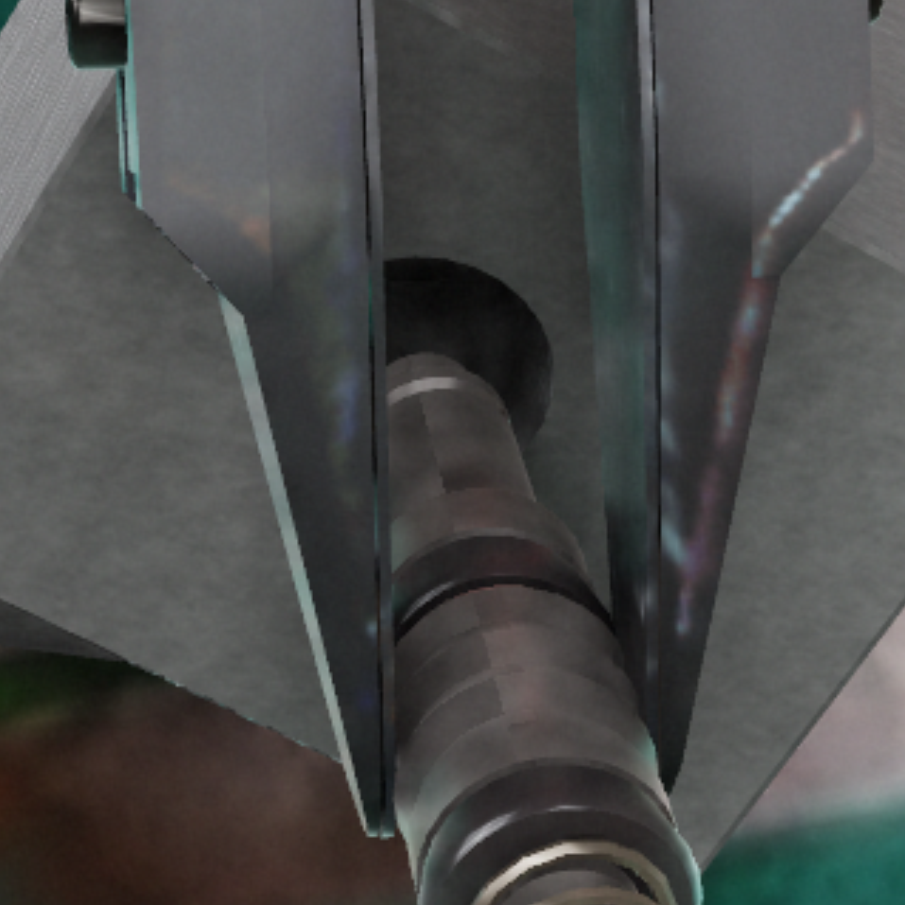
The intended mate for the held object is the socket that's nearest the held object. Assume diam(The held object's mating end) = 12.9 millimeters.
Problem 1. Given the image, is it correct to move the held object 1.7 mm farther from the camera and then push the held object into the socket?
Not yet. Swing the held object's tail end 7 degrees left, pivoting on its leading end. Then make that move, and guide it straight in.

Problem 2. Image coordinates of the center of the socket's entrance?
(418, 377)

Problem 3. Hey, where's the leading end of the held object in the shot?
(422, 402)

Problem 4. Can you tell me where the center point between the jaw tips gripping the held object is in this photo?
(515, 832)

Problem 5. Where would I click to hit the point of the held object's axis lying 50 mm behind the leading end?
(544, 853)

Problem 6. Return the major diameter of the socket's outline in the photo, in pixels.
271 px

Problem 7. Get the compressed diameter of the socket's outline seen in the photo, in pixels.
235 px

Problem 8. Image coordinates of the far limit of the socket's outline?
(421, 494)

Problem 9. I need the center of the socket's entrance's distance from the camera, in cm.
26.0 cm

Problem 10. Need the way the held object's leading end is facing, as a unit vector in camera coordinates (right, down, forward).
[-0.18, -0.47, 0.86]

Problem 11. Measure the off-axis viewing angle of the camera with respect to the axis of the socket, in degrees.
29 degrees

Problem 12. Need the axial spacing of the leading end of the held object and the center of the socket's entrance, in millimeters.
6.2 mm

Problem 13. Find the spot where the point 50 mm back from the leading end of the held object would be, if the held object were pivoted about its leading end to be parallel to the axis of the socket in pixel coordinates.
(432, 883)

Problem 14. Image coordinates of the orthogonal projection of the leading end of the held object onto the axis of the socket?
(419, 426)

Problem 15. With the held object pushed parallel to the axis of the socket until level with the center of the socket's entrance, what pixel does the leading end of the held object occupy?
(421, 353)
